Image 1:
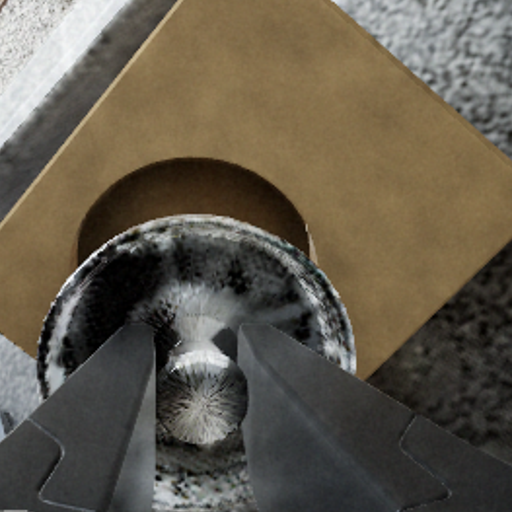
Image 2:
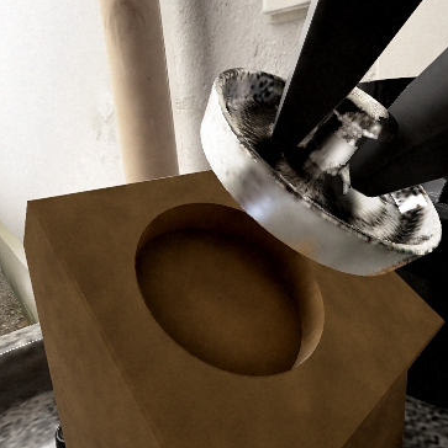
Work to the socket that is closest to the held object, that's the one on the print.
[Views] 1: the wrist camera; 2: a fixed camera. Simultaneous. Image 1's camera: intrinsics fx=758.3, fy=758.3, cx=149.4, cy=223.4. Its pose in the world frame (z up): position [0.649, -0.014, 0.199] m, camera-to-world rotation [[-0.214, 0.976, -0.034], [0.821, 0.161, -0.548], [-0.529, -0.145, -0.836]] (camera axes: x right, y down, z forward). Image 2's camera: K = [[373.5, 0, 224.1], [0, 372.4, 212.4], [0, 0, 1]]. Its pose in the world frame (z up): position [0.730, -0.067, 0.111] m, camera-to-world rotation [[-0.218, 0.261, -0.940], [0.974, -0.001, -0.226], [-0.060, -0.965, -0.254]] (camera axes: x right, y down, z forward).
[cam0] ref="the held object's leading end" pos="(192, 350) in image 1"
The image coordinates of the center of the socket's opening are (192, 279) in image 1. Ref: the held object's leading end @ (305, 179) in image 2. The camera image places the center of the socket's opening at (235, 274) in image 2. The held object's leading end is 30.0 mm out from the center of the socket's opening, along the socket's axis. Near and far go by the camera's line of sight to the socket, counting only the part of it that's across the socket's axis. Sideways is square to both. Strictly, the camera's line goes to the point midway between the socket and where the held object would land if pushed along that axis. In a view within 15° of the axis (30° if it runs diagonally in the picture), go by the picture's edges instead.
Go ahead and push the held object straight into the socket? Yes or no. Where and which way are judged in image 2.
No. Tilt the held object's rear end 4.2° to the left and 2.9° toward the viewer, pivoting on its leading end. Then slide it straight in.
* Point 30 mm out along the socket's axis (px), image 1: (190, 349)
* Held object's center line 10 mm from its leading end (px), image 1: (197, 380)
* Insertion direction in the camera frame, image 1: [0.06, -0.28, 0.96]
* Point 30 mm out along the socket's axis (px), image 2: (303, 178)
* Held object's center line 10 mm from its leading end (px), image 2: (341, 136)
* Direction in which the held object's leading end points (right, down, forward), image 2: [-0.47, 0.66, 0.58]
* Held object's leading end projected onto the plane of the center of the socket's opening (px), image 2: (237, 275)
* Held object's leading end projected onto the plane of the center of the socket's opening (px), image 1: (193, 280)
